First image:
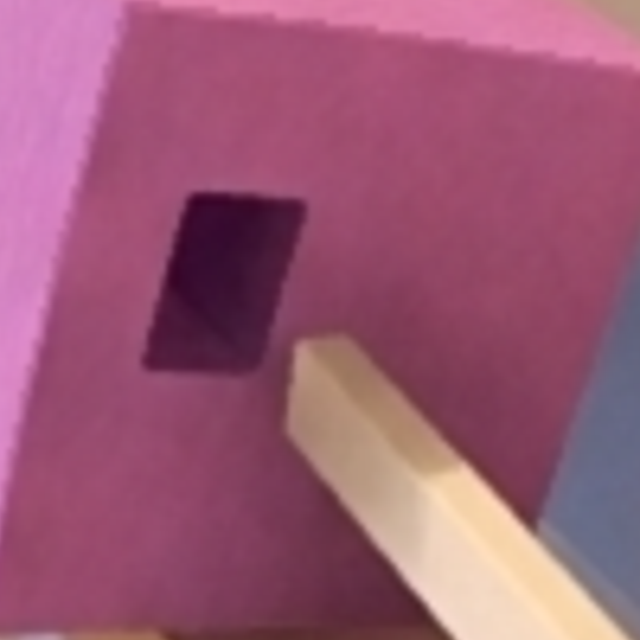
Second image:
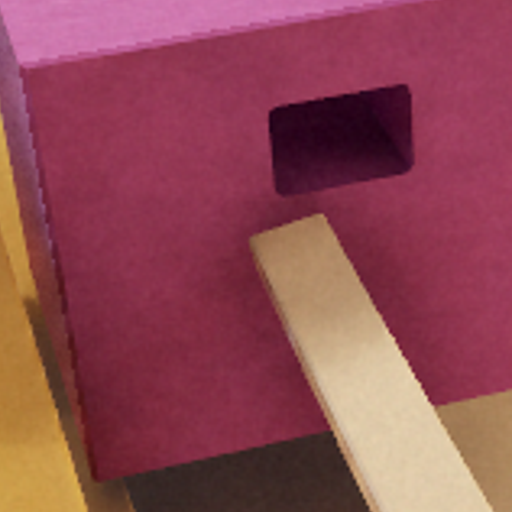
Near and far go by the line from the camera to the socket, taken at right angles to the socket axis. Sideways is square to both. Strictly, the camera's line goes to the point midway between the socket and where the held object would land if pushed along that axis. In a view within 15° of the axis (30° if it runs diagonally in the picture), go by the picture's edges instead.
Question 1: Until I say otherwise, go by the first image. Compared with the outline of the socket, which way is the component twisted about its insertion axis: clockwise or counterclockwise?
It's twisted counterclockwise.
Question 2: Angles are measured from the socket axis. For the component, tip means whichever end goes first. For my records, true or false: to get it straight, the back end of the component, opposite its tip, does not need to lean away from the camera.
False
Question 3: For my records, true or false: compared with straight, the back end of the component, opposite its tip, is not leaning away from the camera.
True
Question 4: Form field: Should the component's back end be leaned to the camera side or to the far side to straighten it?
The back end should be leaned 3° to the far side.
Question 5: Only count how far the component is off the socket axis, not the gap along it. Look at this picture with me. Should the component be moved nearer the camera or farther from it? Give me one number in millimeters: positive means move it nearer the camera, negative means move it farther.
+8.2 mm
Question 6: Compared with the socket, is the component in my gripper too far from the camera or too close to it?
It's too far from the camera.
